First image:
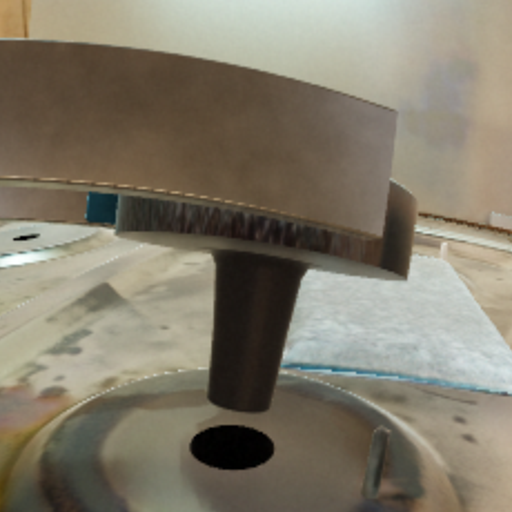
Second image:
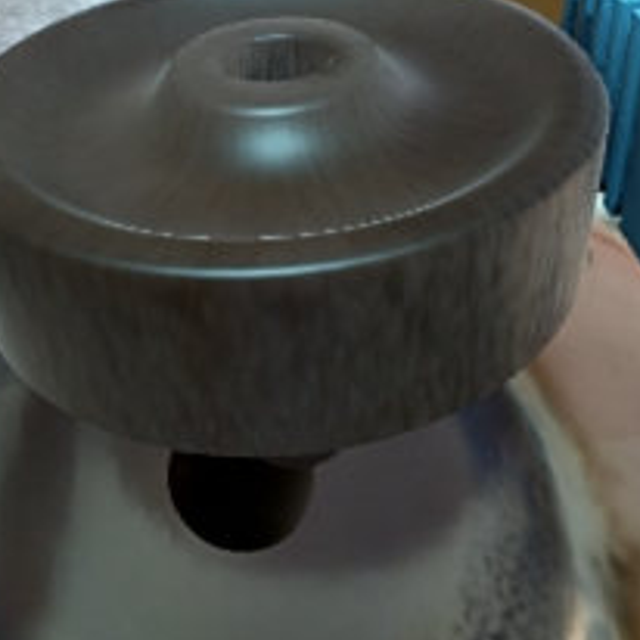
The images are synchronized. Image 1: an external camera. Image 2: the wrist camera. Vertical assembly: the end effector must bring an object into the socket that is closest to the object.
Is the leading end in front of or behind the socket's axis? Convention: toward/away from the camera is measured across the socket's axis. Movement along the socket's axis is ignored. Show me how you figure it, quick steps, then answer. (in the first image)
The first image: leading end at (238,405), socket at (232,446)
The second image: leading end at (299,424), socket at (242,472)
Let g be the gap along the axis, d the offset away from the first image's camera, and s the offset to the right in the first image
s ≈ 1.3 mm
In the first image it looks 9.3 mm out along the axis: 0.85 g + 0.53 d = 9.3
In the second image it looks 5.2 mm across the axis (right is positive): -1.0 d - 0.06 s = 5.2
Solving: g = 14.2 mm, d = -5.3 mm
Answer: in front

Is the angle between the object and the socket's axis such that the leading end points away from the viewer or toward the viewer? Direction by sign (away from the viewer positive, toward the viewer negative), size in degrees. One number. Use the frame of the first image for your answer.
-16
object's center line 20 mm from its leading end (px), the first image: (251,319)
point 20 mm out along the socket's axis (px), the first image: (232,373)
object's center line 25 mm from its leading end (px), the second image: (288,278)
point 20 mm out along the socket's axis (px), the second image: (266,399)
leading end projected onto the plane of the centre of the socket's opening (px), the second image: (279,473)
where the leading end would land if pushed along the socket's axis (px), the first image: (237,458)
